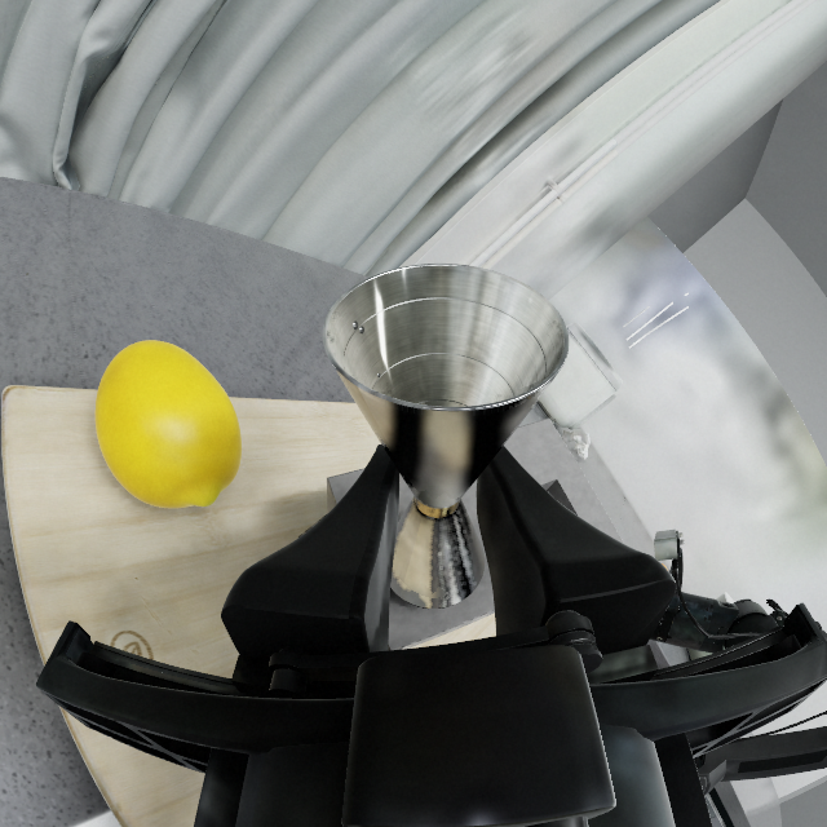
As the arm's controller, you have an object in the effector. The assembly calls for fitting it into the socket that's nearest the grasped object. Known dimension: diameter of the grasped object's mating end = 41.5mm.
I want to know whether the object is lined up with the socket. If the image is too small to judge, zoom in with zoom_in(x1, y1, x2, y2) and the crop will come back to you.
zoom_in(337, 250, 827, 740)
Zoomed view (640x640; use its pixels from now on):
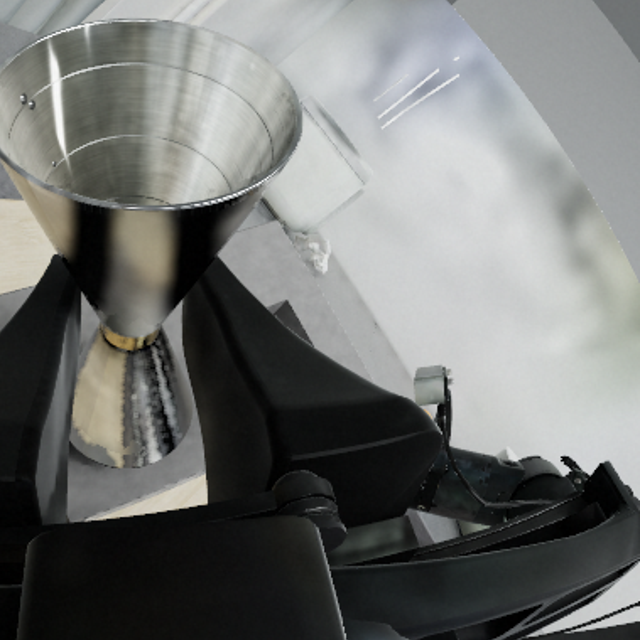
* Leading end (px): [125, 404]
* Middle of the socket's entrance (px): [123, 404]
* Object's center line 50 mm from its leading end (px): [131, 321]
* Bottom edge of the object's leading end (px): [127, 468]
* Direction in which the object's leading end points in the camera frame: [0.02, 0.67, 0.74]
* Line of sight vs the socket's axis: 21 deg
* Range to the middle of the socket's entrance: 17.8 cm
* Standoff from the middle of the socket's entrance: 5.8 mm
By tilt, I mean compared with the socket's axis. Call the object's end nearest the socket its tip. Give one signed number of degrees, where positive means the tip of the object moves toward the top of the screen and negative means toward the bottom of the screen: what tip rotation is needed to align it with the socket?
6
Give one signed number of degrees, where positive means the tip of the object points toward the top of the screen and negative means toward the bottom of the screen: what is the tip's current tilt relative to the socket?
-6
